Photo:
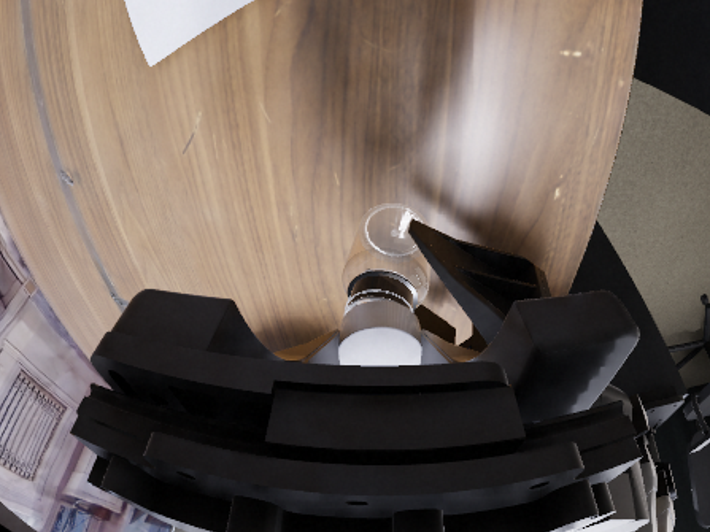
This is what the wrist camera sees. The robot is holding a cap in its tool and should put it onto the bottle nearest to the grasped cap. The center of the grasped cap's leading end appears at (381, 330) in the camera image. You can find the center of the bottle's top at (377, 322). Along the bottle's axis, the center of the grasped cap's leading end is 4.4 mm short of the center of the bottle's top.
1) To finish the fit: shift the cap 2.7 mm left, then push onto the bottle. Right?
No. Swing the cap's back end 7 deg left and 9 deg farther from the camera, pivoting on its leading end. Then make that move, and push it straight on.
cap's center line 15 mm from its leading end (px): (382, 353)
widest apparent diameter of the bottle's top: 69 px
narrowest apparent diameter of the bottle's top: 43 px
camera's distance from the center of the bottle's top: 17.6 cm
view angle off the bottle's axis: 51 deg
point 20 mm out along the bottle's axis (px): (371, 356)
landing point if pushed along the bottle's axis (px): (383, 323)
